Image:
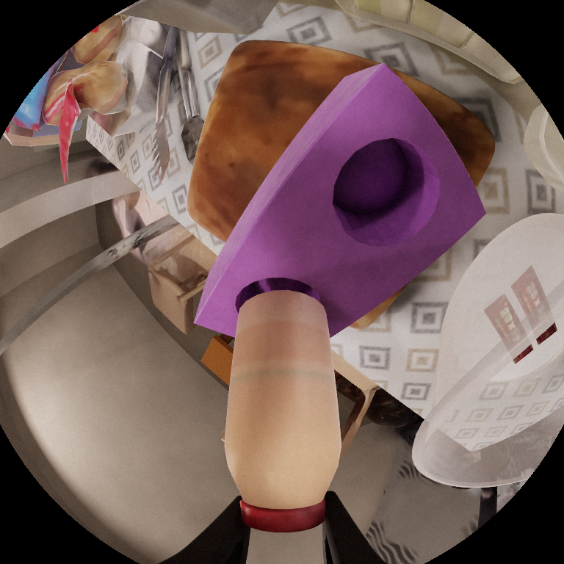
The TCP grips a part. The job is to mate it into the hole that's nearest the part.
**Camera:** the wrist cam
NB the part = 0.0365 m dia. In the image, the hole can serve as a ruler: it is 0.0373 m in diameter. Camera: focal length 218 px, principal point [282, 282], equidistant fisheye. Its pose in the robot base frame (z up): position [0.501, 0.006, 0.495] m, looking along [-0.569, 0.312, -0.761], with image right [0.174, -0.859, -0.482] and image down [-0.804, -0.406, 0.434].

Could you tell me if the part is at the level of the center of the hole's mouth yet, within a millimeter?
no
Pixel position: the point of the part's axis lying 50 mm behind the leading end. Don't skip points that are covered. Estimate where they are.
[282, 437]
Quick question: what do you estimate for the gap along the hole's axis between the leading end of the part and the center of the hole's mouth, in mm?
3.7 mm
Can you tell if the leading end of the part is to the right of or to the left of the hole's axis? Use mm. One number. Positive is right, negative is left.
1.8
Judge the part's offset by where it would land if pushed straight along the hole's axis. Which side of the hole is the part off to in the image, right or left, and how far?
Right, 1.8 mm
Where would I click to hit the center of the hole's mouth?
[278, 308]
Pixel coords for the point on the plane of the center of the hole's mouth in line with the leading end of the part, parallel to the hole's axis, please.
[282, 307]
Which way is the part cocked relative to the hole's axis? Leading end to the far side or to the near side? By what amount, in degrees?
near side, 1°
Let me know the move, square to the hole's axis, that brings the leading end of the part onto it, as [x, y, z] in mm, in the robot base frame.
[-0.6, 1.5, 0.8]
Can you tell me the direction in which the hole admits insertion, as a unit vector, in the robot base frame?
[0.17, 0.51, -0.84]
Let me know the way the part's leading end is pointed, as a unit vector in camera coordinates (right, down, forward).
[0.00, -0.73, 0.69]
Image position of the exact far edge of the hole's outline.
[278, 330]
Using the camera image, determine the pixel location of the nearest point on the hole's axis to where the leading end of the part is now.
[278, 314]
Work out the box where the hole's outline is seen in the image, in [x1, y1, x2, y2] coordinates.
[235, 277, 320, 330]
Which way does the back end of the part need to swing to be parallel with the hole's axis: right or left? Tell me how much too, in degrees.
0°
